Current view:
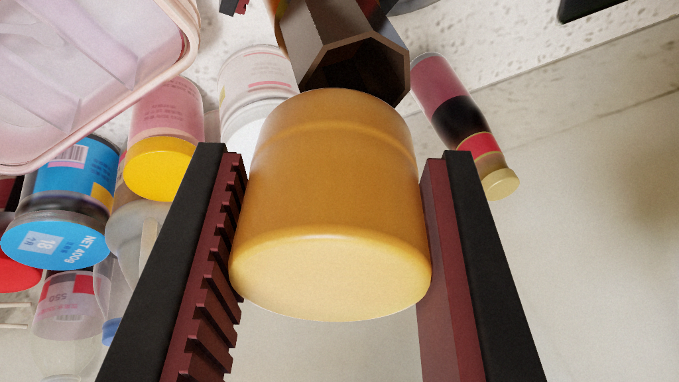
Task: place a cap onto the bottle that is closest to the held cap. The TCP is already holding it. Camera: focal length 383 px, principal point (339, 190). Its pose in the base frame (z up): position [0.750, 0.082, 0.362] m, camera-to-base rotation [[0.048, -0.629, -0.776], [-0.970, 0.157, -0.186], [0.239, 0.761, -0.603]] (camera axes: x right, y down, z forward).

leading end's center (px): (335, 149)
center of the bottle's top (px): (356, 88)
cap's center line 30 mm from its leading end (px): (330, 277)
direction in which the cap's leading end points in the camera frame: [0.02, -0.78, 0.62]
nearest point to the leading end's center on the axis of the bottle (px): (375, 130)
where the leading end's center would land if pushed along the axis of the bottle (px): (321, 106)

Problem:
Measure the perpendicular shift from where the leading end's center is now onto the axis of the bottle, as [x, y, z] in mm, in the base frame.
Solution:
[4.1, -8.6, 0.0]

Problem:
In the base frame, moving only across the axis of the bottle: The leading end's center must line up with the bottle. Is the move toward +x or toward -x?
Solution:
+x

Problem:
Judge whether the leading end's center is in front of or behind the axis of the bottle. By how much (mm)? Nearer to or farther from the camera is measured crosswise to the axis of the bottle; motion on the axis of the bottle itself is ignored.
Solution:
behind, 1 mm

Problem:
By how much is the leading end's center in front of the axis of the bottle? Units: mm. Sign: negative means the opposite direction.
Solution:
-1

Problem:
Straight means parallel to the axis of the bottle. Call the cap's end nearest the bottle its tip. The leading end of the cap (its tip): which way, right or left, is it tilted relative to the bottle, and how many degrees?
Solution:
Right, 15°

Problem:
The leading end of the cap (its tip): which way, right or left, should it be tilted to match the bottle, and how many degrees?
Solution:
Left, 15°

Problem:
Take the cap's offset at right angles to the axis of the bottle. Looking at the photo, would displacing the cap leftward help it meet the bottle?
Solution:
No

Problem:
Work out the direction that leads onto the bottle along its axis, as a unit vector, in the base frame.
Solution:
[0.00, 0.00, -1.00]
